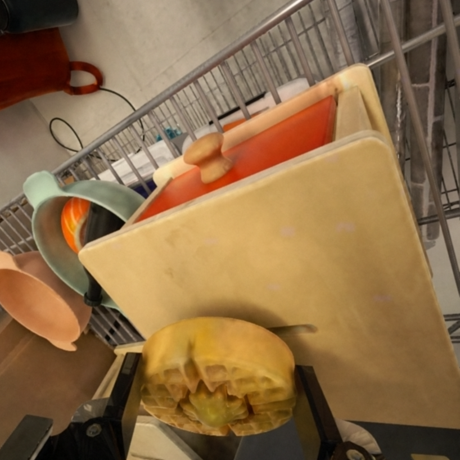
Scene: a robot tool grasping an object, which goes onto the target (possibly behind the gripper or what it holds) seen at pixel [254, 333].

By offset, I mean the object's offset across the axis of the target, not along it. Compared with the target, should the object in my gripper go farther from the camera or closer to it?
It should go closer to the camera.

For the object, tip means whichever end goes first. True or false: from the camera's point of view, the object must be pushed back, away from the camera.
False

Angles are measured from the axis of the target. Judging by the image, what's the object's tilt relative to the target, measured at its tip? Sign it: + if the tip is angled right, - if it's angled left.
-15°

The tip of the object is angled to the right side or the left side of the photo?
It is angled to the left side.

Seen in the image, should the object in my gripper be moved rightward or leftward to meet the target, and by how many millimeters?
Rightward, 15 mm
